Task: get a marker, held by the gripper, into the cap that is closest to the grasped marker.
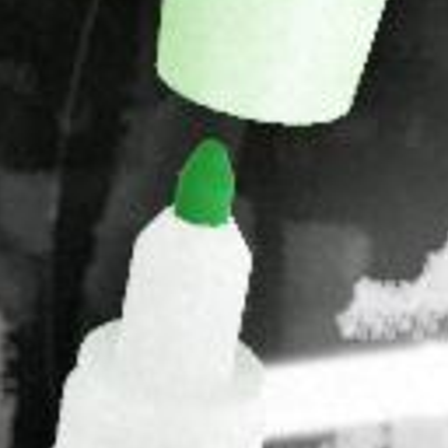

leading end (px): (213, 143)
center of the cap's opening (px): (253, 83)
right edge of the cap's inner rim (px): (340, 102)
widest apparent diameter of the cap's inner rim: 179 px
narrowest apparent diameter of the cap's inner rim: 59 px
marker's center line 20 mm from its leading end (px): (172, 370)
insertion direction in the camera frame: [0.19, -0.88, -0.42]
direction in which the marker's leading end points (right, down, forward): [0.18, -0.91, -0.36]
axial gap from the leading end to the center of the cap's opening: 3.9 mm
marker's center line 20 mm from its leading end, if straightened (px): (169, 361)
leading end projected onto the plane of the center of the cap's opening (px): (223, 94)
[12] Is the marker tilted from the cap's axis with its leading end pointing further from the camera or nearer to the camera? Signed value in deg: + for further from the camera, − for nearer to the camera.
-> 3.9
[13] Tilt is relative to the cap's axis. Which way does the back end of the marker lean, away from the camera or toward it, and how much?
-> Toward the camera, 3.9 degrees.
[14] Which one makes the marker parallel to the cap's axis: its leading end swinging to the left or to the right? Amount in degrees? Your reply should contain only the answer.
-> right, 1.1 degrees
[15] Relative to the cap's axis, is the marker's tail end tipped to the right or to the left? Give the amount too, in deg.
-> right, 1.1 degrees
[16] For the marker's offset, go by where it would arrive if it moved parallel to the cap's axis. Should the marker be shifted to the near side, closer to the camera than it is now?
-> No
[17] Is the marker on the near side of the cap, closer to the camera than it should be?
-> Yes
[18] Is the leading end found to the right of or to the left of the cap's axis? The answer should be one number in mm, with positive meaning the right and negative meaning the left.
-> -2.1
